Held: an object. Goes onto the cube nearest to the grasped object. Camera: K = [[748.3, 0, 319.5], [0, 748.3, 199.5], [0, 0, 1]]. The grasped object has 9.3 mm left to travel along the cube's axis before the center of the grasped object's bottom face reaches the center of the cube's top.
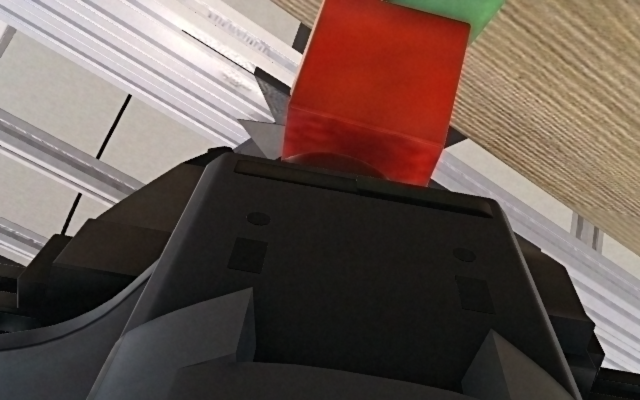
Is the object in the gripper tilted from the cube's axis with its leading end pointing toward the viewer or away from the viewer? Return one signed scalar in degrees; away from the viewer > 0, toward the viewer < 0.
18
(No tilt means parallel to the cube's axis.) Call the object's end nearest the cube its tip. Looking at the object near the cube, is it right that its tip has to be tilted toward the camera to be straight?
Yes
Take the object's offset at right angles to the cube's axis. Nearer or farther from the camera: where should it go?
nearer
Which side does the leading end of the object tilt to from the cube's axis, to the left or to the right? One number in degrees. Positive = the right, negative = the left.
-6
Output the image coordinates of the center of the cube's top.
[354, 168]
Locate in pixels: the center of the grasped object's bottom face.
[328, 206]
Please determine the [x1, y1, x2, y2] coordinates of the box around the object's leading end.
[252, 147, 406, 257]
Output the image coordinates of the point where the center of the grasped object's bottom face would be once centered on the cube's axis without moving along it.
[342, 209]
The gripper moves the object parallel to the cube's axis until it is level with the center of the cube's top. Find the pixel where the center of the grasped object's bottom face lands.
[340, 165]
